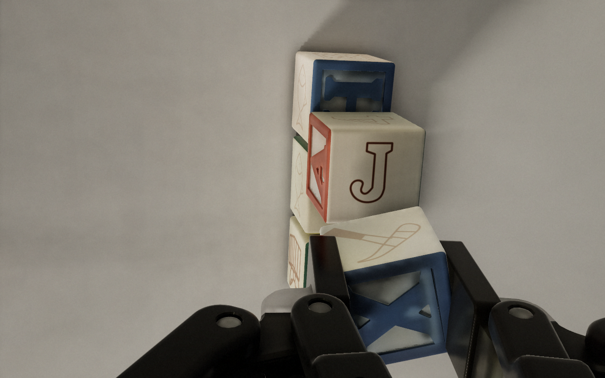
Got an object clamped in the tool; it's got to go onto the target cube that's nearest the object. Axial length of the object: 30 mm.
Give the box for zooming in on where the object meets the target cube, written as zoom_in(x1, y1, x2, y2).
zoom_in(250, 110, 470, 330)
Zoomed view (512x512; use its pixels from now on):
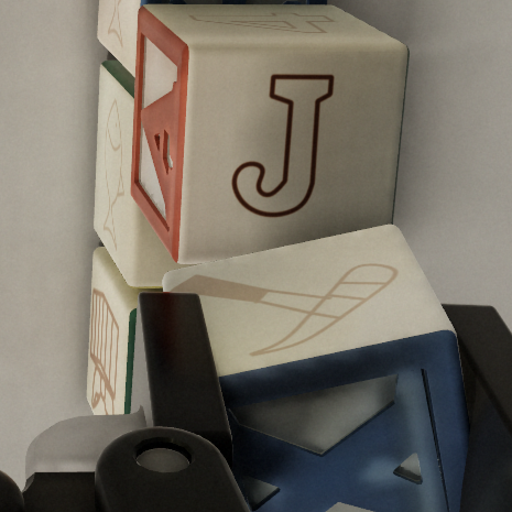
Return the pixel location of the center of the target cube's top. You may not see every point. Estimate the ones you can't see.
[223, 242]
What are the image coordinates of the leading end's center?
[298, 348]
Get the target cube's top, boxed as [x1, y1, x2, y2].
[127, 191, 317, 293]
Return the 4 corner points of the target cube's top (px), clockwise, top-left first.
[131, 196], [317, 191], [309, 286], [127, 293]
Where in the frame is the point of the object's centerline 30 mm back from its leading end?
[340, 476]
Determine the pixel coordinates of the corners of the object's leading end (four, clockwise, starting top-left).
[159, 269], [398, 218], [430, 423], [205, 470]
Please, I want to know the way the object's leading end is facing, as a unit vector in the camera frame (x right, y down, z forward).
[-0.04, -0.35, 0.94]
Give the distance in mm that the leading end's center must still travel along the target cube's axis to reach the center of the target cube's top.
45.3 mm
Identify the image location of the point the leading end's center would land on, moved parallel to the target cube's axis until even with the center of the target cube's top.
[206, 231]
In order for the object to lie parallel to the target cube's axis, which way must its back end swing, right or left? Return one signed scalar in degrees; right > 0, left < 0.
10
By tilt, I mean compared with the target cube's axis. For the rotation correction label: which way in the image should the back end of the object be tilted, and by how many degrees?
Right, 10°
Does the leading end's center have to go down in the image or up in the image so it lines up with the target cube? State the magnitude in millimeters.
down, 2.0 mm
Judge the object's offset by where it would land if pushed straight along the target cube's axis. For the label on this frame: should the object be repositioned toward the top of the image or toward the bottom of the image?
Bottom
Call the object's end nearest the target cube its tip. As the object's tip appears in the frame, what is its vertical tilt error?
Tip tilted up
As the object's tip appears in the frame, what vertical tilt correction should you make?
Tip tilted down
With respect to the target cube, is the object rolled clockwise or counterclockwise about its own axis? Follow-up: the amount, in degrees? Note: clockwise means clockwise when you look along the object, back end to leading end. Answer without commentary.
counterclockwise, 15 deg
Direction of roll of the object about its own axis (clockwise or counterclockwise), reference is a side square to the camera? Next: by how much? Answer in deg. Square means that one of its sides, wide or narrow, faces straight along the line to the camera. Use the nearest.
clockwise, 6 deg
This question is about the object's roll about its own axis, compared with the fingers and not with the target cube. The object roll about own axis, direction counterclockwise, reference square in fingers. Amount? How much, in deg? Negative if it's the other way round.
15
